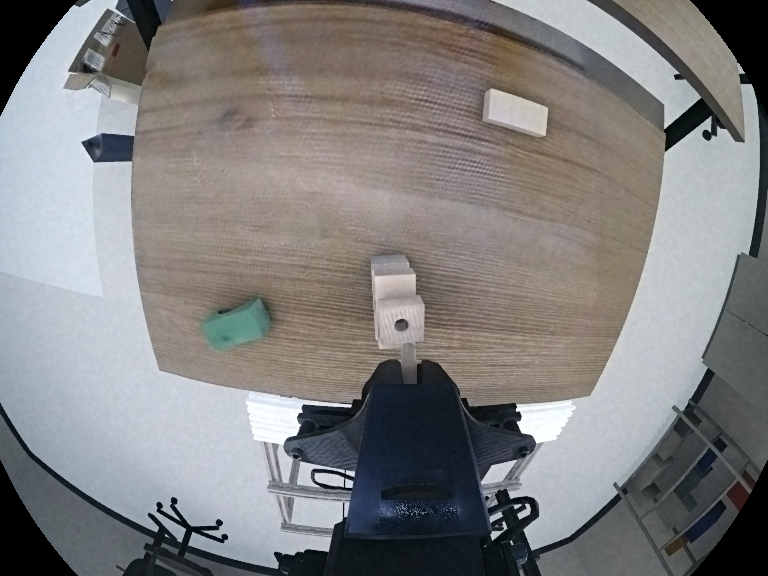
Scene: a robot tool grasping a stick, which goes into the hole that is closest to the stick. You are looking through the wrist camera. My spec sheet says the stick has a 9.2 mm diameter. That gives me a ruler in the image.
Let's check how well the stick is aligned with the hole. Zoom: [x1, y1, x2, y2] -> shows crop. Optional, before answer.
[370, 300, 470, 400]
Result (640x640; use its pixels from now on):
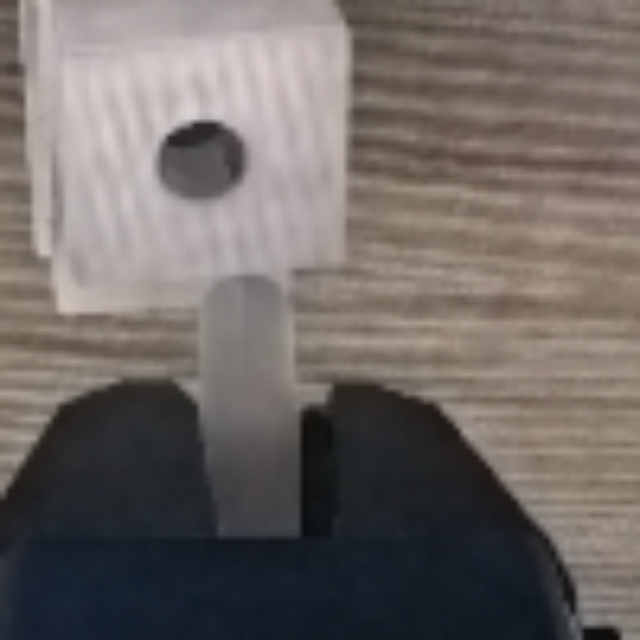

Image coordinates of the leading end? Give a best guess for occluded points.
(245, 309)

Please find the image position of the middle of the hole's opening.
(202, 163)

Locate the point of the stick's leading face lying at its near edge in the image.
(235, 272)

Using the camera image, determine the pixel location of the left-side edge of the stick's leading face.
(201, 318)

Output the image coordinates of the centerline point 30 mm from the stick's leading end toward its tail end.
(251, 496)

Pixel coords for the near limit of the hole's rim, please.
(191, 124)

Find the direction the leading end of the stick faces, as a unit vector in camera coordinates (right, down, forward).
[0.06, -0.36, 0.93]

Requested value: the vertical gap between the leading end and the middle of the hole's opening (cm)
1.60 cm

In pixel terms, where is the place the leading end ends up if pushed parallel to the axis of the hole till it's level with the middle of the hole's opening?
(224, 231)

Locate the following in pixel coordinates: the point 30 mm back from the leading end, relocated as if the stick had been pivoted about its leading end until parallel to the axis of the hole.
(294, 492)

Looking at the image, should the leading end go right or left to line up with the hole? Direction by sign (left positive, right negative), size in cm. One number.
0.05

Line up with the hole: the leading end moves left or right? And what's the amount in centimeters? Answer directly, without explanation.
left, 0.05 cm

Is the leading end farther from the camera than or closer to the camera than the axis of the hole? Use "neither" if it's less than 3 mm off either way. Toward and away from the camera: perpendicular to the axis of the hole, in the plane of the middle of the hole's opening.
farther

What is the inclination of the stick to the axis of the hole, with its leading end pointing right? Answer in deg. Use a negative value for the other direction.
7

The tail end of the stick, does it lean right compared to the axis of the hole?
no

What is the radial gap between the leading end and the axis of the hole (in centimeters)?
0.88 cm
